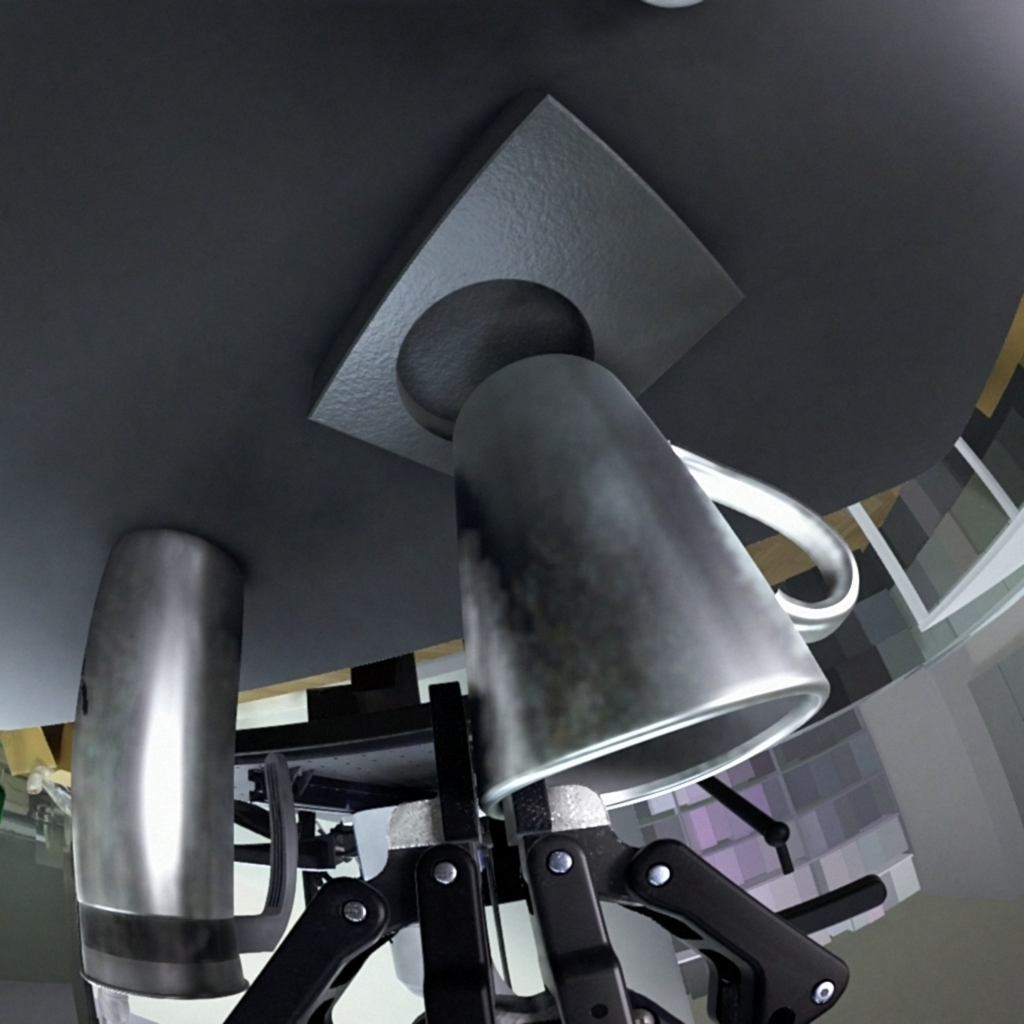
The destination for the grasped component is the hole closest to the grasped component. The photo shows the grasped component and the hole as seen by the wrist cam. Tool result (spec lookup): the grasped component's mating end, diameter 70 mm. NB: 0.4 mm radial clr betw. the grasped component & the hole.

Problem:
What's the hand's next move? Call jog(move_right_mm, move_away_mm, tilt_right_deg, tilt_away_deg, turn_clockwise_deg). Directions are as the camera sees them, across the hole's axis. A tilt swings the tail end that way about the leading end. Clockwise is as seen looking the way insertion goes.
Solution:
jog(-7.9, -27.5, 0, 4, 0)
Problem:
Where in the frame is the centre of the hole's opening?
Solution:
x=498, y=371
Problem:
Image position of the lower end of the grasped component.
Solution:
x=543, y=431
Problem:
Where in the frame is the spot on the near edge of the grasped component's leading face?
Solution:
x=518, y=358
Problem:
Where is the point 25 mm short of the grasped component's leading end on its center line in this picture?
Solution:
x=560, y=476
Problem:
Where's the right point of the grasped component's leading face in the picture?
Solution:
x=627, y=402
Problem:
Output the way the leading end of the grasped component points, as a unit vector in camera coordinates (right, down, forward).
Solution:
[-0.18, -0.72, 0.67]
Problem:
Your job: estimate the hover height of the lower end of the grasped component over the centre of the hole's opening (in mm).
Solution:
8.2 mm
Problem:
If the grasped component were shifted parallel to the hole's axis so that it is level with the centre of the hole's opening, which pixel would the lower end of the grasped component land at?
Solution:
x=538, y=418
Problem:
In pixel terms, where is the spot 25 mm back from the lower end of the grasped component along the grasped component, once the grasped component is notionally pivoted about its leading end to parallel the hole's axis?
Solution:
x=561, y=479
